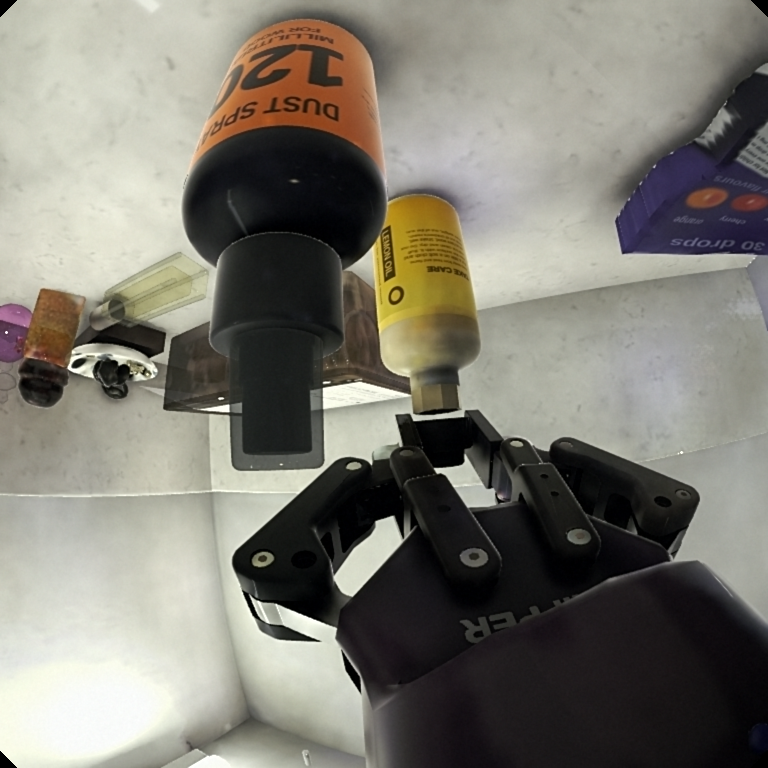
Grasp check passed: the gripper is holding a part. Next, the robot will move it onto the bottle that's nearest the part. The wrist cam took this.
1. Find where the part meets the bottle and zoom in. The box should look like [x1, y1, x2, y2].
[390, 380, 500, 490]
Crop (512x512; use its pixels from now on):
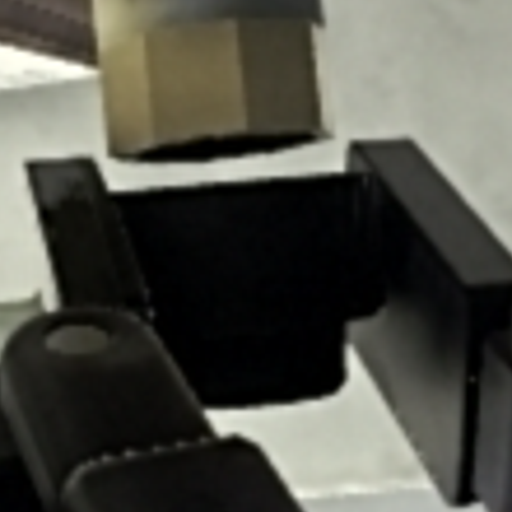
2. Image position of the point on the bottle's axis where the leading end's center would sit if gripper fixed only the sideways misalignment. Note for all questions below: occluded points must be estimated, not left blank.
(226, 182)
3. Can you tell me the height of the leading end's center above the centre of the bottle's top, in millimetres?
3.3 mm
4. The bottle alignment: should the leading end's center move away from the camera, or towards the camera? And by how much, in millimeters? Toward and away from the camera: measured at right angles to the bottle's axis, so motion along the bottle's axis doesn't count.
Unclear from this view: probably between 12.0 mm towards and 3.0 mm away. I'd look again from closer, or from another side.
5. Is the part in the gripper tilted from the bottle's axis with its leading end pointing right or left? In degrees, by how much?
Right, 1°
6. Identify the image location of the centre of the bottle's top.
(222, 148)
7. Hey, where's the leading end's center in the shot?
(233, 182)
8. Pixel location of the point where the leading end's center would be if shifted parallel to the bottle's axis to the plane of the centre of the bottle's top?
(229, 147)
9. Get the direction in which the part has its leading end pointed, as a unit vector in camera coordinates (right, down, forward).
[-0.07, -0.99, 0.12]
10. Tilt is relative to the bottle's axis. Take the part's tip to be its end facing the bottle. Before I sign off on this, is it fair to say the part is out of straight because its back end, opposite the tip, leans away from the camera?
Yes
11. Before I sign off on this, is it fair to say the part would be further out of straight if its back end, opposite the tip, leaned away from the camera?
Yes
